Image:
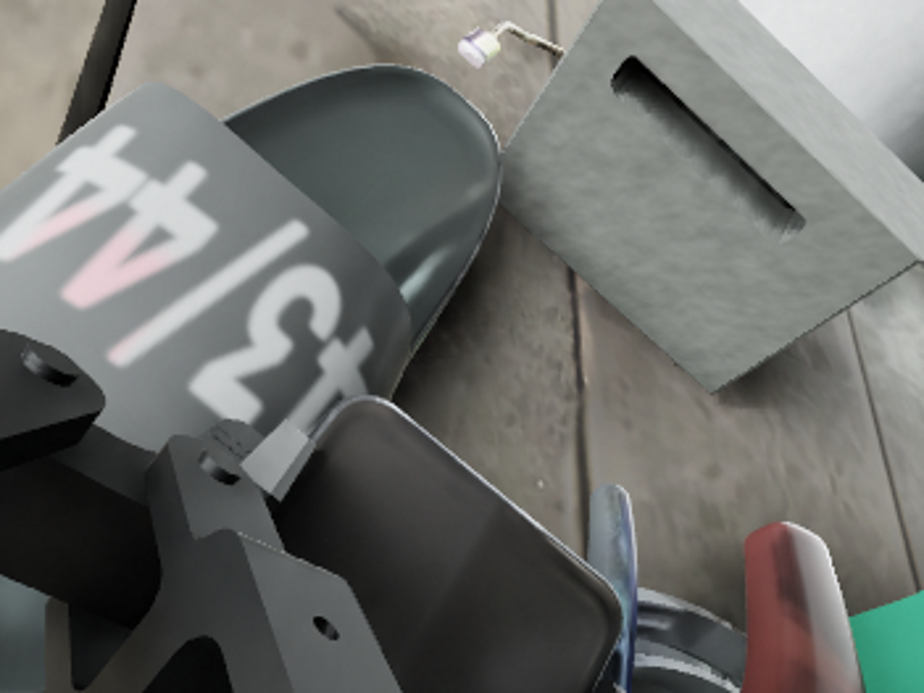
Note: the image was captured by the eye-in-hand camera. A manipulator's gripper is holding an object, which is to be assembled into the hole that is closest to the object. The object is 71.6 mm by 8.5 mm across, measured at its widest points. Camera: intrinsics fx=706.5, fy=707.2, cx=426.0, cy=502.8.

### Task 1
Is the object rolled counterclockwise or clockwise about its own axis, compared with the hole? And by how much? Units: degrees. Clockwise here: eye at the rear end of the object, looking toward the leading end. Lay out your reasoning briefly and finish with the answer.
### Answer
Across its leading end, its midline runs from (371, 392) to (614, 592)
Matched to the hole, that would run from (368, 396) to (621, 591)
So it's rolled about 4° clockwise
Final answer: clockwise, 4°
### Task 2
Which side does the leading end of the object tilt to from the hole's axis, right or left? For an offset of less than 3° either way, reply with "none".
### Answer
none
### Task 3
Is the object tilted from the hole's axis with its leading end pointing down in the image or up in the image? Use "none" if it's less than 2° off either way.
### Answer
up
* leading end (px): (498, 497)
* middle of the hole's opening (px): (707, 154)
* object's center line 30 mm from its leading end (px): (417, 625)
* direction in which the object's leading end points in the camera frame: [0.52, -0.77, 0.37]
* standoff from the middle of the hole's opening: 151.9 mm
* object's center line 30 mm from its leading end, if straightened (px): (421, 616)
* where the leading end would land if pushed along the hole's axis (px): (716, 156)
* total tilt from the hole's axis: 10°
